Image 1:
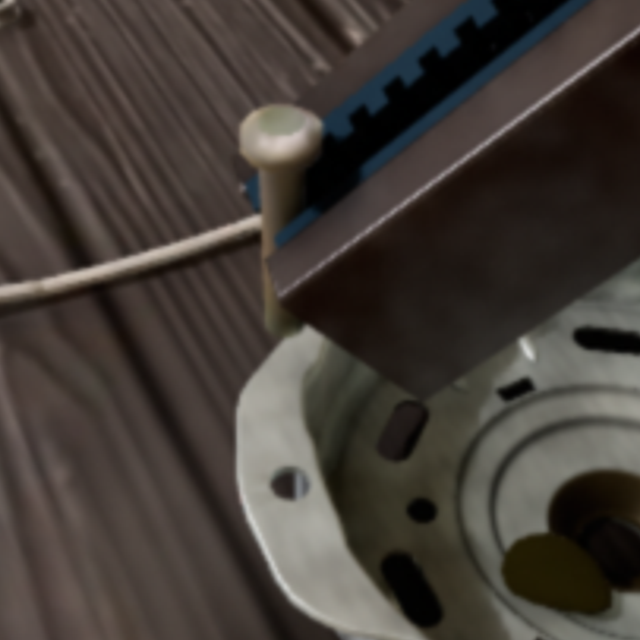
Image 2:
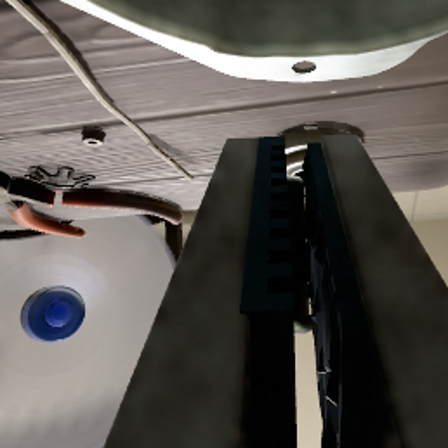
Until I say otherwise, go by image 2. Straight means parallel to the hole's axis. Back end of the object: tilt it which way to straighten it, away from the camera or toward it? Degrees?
Toward the camera, 3°

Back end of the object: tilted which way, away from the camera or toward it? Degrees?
Away from the camera, 3°

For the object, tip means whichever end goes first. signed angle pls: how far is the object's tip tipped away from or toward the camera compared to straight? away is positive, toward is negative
-3°

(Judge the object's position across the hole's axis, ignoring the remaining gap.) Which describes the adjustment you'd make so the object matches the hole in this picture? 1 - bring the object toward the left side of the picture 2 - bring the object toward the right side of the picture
2

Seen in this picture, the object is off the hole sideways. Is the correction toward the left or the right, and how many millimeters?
Toward the right, 3.1 mm
